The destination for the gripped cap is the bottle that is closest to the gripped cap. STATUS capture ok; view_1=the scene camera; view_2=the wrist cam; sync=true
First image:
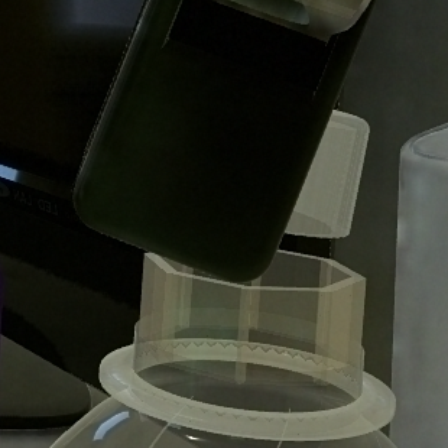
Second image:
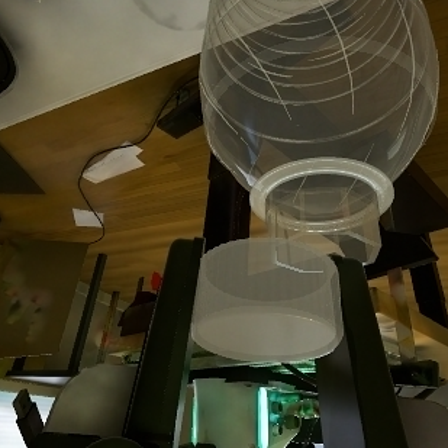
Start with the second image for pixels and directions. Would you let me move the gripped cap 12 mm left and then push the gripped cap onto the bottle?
No. That move goes the wrong way. Swing the gripped cap's back end 8° farther from the camera, pivoting on its leading end. Shift the gripped cap 12 mm right. Then push it straight on.
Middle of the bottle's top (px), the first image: [253, 265]
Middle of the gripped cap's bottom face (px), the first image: [225, 204]
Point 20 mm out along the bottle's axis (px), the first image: [266, 83]
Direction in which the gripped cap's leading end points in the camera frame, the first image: [-0.21, 0.98, 0.03]
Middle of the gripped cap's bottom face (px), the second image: [266, 275]
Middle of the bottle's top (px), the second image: [323, 254]
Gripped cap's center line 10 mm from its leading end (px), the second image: [265, 322]
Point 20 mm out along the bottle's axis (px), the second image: [330, 357]
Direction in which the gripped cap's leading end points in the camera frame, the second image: [0.05, -0.76, 0.65]
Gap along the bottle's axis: 5 mm
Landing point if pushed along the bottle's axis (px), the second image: [266, 254]
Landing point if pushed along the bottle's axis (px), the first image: [222, 243]
